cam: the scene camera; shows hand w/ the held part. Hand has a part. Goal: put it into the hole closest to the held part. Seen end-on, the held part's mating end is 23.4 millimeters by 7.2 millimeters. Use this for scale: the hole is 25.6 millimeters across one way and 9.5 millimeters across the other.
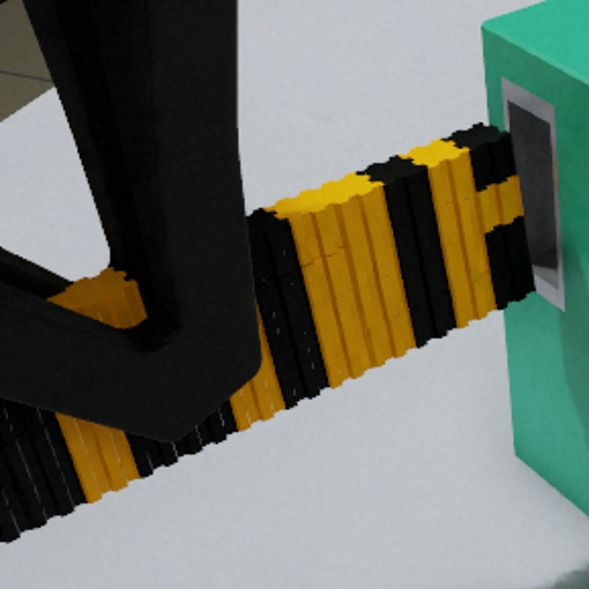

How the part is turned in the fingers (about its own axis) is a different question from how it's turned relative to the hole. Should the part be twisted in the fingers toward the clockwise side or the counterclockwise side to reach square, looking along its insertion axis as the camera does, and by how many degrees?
the clockwise side, 7.4 degrees

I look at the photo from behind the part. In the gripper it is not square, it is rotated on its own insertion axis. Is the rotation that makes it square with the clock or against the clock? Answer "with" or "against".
with

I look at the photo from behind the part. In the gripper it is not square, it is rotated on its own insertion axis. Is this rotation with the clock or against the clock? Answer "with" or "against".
against

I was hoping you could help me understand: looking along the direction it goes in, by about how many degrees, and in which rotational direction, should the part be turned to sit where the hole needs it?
6.6° clockwise
